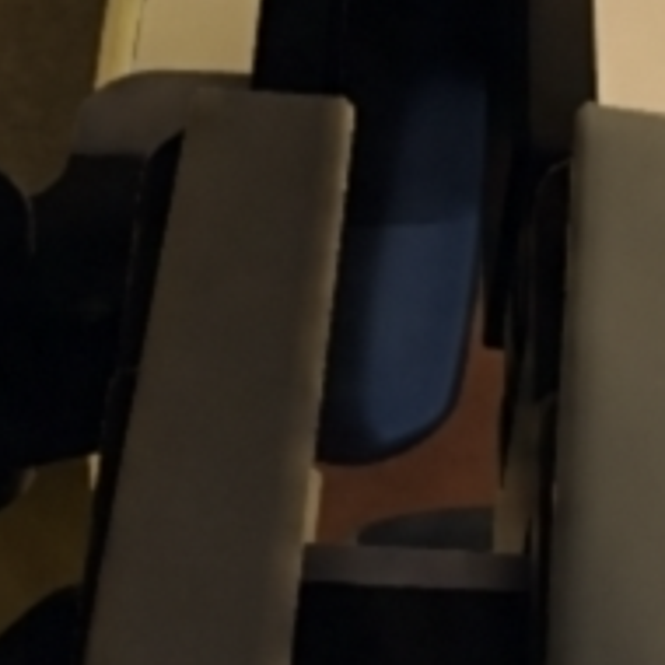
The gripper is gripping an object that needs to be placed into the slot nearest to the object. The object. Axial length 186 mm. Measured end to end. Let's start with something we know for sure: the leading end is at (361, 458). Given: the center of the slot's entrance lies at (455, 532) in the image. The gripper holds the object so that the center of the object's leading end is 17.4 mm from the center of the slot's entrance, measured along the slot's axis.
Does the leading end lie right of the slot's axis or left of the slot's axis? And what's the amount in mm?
left, 11.8 mm
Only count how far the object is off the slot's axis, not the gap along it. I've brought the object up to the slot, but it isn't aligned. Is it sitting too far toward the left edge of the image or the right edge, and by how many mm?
The left edge, 11.8 mm
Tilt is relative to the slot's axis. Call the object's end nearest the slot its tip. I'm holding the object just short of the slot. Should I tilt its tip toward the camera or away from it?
Toward the camera.
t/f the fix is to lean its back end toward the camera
false
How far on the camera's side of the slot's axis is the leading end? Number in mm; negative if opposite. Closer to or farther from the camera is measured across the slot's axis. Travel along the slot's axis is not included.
6.9
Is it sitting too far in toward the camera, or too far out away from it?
Too far in toward the camera
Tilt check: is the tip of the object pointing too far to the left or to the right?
right
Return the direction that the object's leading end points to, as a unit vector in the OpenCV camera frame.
[-0.17, 0.69, 0.70]
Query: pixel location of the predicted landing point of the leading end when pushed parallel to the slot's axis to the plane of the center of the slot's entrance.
(342, 560)
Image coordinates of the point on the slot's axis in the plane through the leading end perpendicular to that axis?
(478, 431)
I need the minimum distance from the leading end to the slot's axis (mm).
13.7 mm
